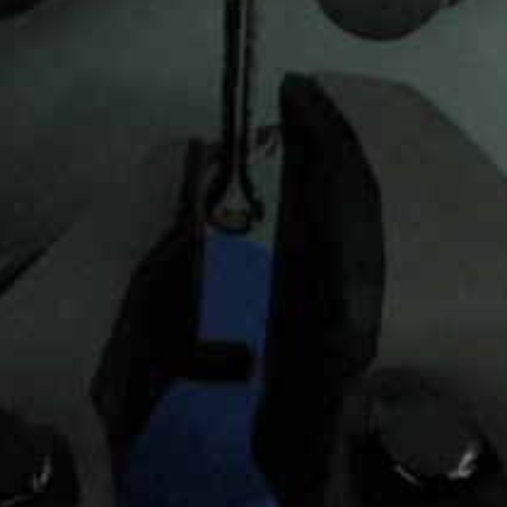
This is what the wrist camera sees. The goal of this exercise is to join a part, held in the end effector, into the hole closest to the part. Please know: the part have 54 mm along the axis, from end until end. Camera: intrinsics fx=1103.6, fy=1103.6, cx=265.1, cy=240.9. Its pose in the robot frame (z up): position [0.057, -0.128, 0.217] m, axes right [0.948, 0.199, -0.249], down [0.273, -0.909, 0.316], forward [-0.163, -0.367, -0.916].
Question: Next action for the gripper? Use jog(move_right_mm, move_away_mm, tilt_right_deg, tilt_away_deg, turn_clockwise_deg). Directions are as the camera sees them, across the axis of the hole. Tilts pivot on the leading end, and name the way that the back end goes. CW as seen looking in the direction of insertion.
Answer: jog(-1.4, 3.0, 0, -12, 0)
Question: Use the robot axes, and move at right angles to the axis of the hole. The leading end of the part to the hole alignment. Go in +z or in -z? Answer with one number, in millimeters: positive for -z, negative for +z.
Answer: 2.1
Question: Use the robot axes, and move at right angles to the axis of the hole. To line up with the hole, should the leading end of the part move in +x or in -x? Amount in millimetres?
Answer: -x, 2.3 mm
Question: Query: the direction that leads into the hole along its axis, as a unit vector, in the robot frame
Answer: [0.00, -0.88, -0.48]
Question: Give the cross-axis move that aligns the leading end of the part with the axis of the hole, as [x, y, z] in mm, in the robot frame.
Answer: [-2.3, 1.1, -2.1]
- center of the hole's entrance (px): (216, 361)
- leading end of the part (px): (232, 232)
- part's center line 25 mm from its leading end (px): (242, 42)
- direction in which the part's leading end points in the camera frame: [-0.06, 0.79, 0.60]
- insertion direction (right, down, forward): [-0.06, 0.65, 0.76]
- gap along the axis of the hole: 31.9 mm
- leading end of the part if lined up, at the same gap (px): (221, 213)
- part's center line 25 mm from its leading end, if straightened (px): (240, 72)
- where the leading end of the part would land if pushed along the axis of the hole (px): (225, 379)
